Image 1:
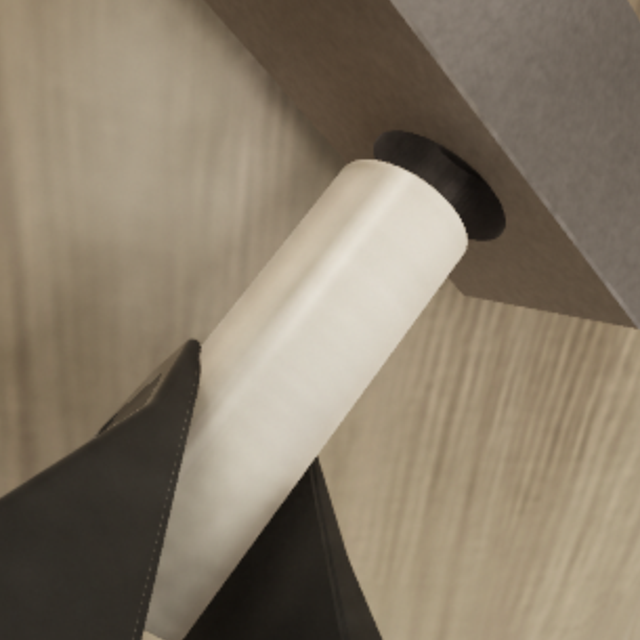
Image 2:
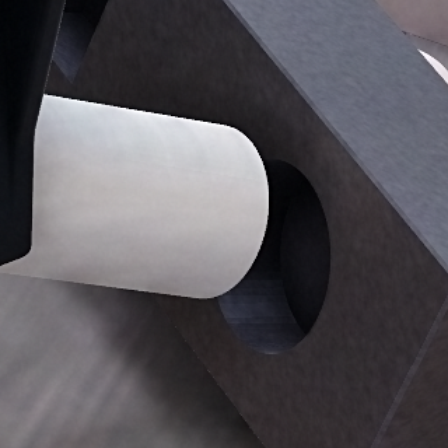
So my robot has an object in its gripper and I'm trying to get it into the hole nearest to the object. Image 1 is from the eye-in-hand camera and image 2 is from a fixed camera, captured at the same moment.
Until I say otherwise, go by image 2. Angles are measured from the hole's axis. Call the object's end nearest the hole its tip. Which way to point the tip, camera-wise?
Toward the camera.

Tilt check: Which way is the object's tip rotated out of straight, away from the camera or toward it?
The tip is rotated 4° away from the camera.

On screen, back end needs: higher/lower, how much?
Lower, 6°

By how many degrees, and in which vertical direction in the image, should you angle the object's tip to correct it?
6° up

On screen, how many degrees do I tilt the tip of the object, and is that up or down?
6°, up

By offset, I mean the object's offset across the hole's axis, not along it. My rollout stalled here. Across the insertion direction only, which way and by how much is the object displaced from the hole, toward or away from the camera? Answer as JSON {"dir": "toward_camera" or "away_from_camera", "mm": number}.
{"dir": "away_from_camera", "mm": 0.8}

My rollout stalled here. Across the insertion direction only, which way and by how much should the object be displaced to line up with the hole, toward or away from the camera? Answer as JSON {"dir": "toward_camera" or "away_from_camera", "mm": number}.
{"dir": "toward_camera", "mm": 0.8}

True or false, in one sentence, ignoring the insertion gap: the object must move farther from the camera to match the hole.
False, it must not move farther from the camera.

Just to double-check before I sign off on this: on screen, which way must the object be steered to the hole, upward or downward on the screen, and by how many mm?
Downward, 7.4 mm

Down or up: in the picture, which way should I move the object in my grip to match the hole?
down
